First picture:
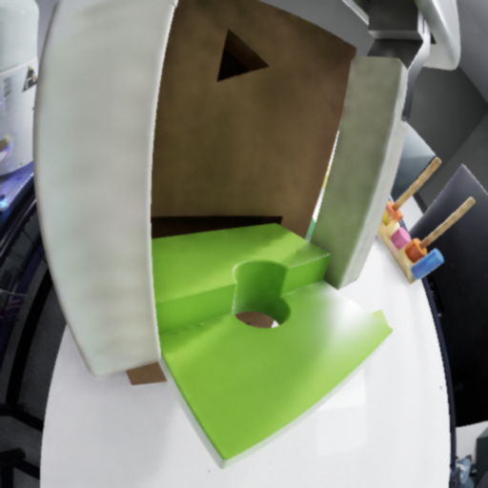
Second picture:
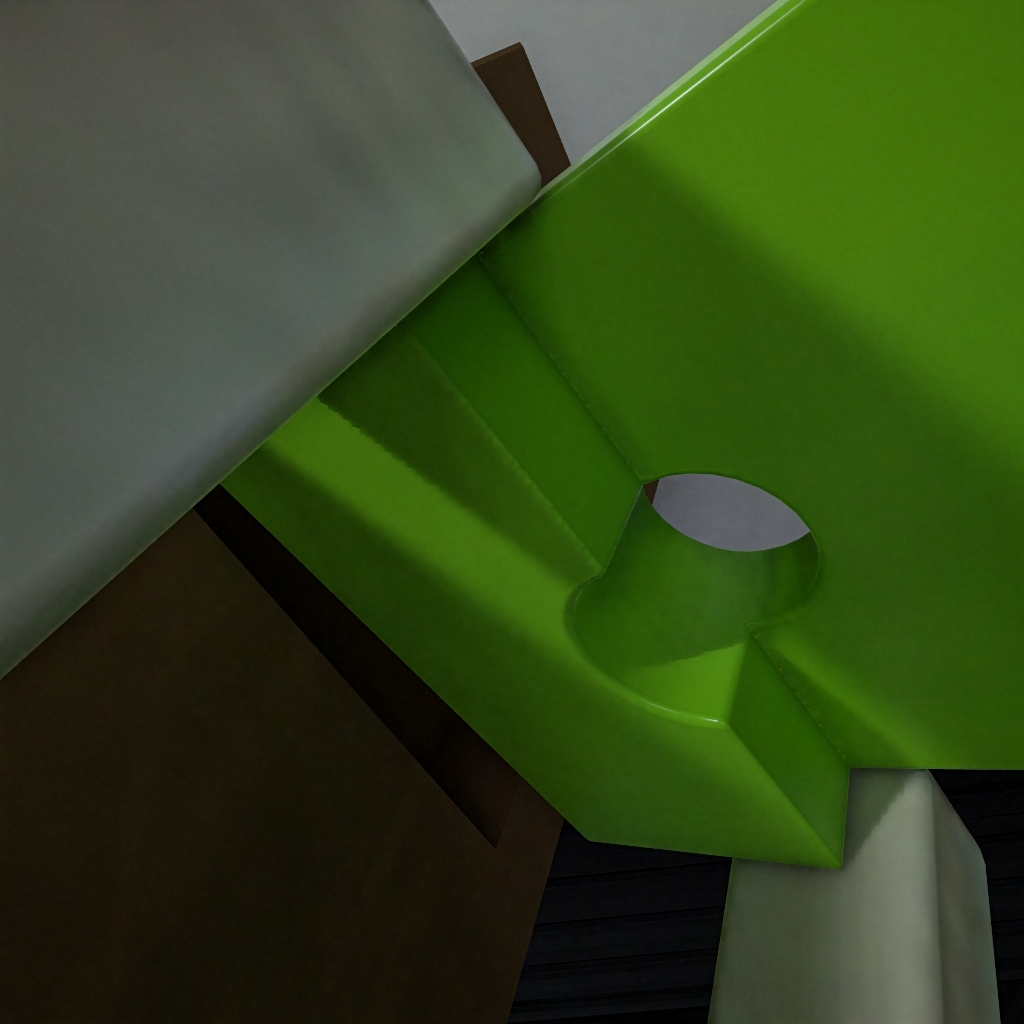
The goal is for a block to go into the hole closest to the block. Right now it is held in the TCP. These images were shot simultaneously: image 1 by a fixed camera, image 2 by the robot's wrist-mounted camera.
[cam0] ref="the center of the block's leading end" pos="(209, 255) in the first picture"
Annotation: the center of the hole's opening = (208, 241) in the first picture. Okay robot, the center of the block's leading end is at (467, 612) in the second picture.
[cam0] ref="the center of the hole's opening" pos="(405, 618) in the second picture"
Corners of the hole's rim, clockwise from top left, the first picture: (125, 217), (282, 216), (270, 259), (130, 269)
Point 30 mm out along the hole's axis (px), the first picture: (235, 295)
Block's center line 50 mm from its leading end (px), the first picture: (311, 353)
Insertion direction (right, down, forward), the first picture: [-0.37, -0.53, 0.76]
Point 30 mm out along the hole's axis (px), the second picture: (651, 592)
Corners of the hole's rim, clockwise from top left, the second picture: (151, 461), (297, 341), (545, 704), (495, 849)
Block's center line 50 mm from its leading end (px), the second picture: (999, 492)
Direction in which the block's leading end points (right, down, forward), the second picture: [-0.69, 0.25, 0.68]
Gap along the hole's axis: 7.5 mm
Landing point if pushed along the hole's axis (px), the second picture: (416, 617)
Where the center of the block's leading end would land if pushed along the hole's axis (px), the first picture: (204, 244)

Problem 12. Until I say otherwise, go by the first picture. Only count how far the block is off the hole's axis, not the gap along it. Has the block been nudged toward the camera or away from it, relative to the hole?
Away from it

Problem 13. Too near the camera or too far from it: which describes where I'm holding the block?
Too far from it.

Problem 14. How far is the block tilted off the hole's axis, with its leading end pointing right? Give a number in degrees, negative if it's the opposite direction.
-13

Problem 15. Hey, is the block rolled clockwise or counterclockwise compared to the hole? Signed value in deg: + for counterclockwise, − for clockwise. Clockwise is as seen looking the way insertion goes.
0
